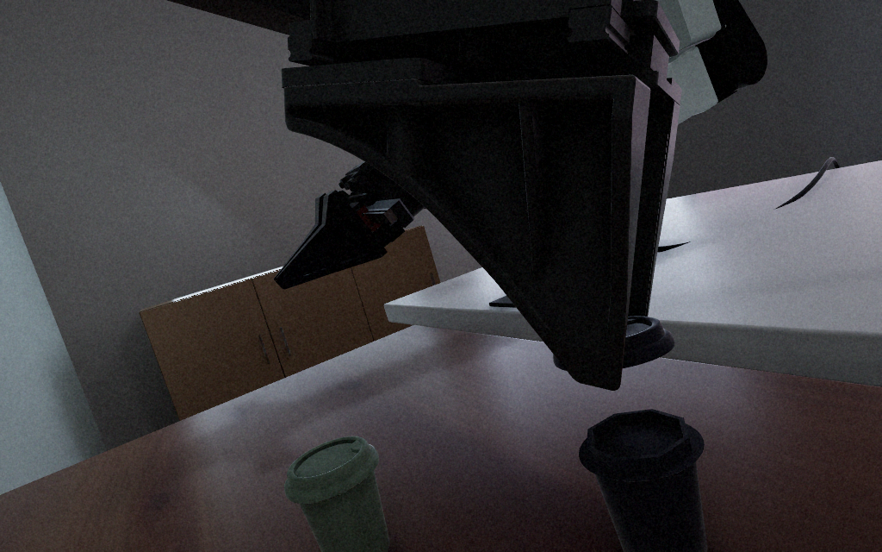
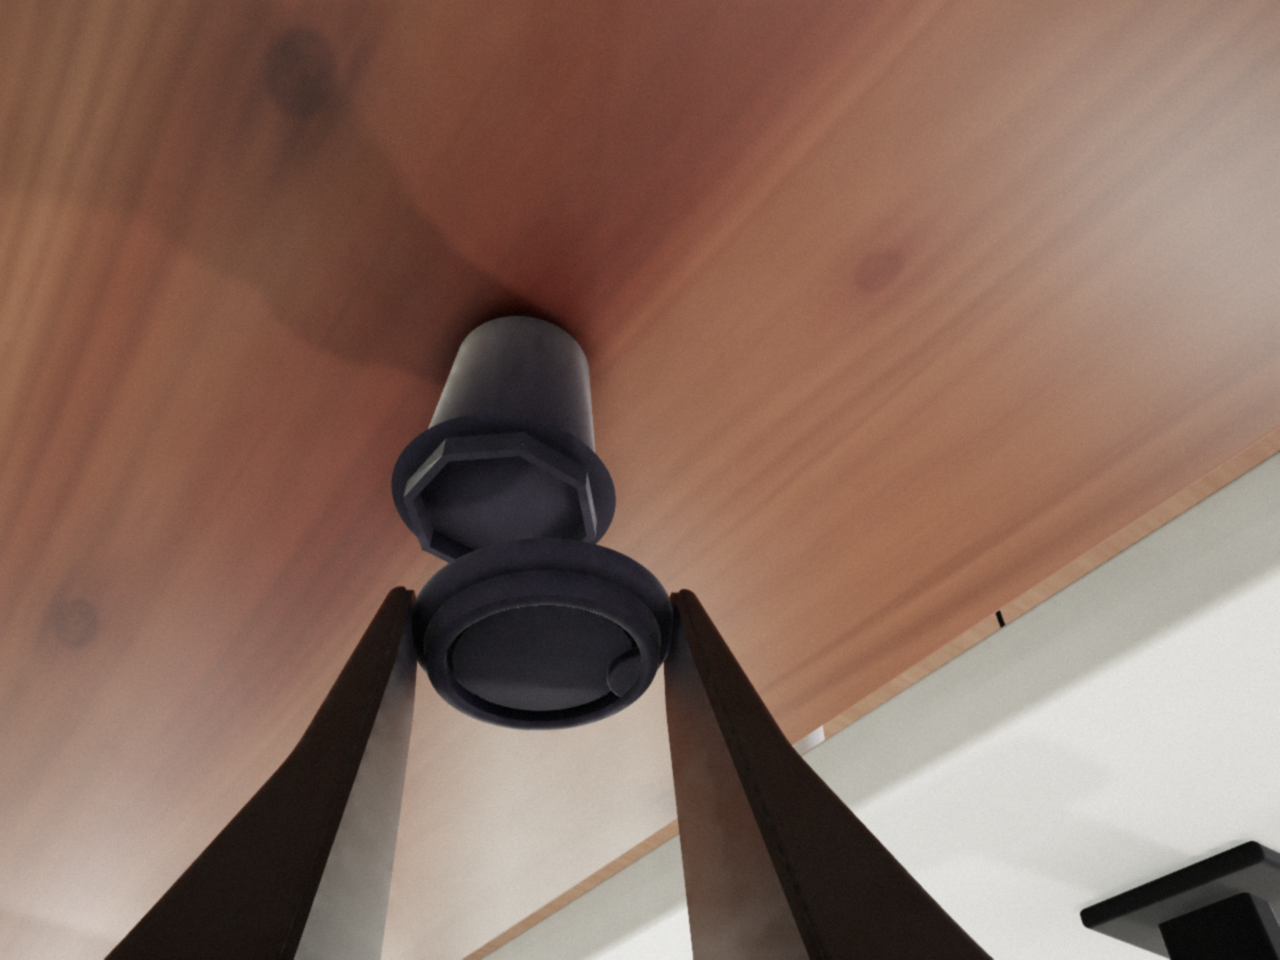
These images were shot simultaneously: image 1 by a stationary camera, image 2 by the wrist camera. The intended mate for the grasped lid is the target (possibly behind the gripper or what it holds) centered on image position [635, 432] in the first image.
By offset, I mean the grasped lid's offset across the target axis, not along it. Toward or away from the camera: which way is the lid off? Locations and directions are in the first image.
Away from the camera
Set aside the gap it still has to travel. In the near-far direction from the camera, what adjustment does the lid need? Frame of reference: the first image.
Move it nearer the camera.
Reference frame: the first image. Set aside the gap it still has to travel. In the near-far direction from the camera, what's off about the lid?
It's too far from the camera.
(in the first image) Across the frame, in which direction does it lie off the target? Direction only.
left
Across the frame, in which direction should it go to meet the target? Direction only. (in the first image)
right
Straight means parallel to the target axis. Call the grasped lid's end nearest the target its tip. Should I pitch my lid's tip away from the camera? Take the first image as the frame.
Yes.
